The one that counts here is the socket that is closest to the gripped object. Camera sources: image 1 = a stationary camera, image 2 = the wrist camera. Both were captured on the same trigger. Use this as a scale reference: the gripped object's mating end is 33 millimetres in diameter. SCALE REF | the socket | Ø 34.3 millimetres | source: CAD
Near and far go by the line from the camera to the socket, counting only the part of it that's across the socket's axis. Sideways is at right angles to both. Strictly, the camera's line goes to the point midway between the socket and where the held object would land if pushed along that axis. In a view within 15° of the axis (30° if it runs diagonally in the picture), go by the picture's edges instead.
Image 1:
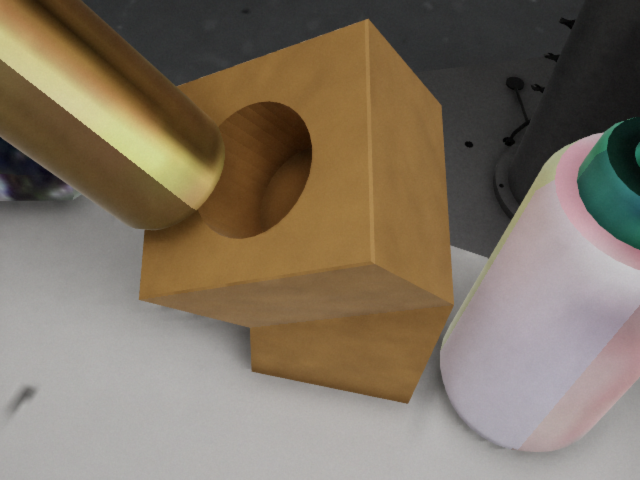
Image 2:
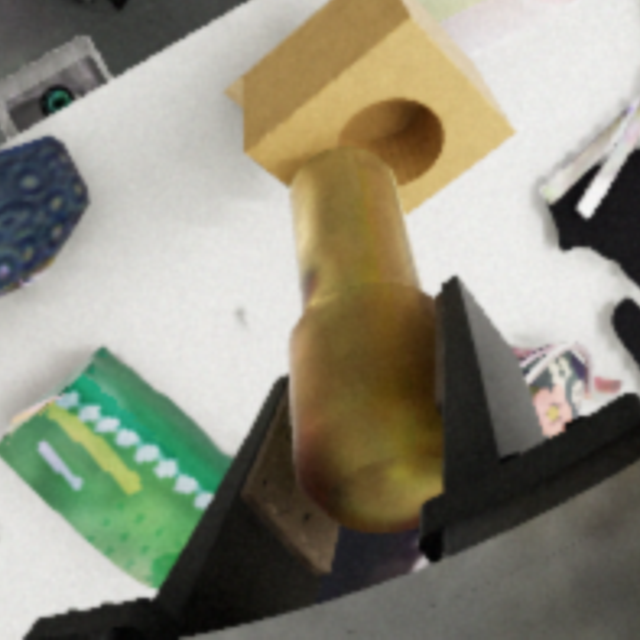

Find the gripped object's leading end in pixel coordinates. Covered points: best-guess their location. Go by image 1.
[171, 173]

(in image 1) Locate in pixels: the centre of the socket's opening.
[250, 168]

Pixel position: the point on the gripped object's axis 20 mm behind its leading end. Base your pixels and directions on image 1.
[116, 127]

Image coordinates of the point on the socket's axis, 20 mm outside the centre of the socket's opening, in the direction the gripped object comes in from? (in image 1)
[194, 136]

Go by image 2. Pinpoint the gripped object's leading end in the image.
[342, 191]

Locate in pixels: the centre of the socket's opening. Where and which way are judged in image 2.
[390, 145]

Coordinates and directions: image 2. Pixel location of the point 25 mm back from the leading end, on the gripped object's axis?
[349, 234]

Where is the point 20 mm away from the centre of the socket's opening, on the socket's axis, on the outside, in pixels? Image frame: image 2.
[404, 185]

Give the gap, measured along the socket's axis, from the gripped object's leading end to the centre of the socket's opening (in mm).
5.5

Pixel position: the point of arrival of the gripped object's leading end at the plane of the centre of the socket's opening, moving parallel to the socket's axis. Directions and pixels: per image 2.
[340, 180]

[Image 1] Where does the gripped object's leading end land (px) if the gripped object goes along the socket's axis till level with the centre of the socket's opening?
[186, 180]

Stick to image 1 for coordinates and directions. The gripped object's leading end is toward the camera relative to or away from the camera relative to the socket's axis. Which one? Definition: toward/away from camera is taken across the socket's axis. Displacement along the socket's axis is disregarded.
away

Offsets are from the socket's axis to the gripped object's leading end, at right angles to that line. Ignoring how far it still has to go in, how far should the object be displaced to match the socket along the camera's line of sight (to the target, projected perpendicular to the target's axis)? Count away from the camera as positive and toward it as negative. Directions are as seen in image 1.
-17.3 mm

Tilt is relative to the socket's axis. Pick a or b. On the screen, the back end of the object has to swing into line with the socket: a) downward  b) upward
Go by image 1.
a

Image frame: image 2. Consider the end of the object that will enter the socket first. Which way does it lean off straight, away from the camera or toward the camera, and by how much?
Away from the camera, 11°

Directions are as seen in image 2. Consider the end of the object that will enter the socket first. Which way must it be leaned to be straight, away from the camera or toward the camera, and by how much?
Toward the camera, 11°

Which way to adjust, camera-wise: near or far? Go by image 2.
Near.

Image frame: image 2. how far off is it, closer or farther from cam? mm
farther, 8.1 mm
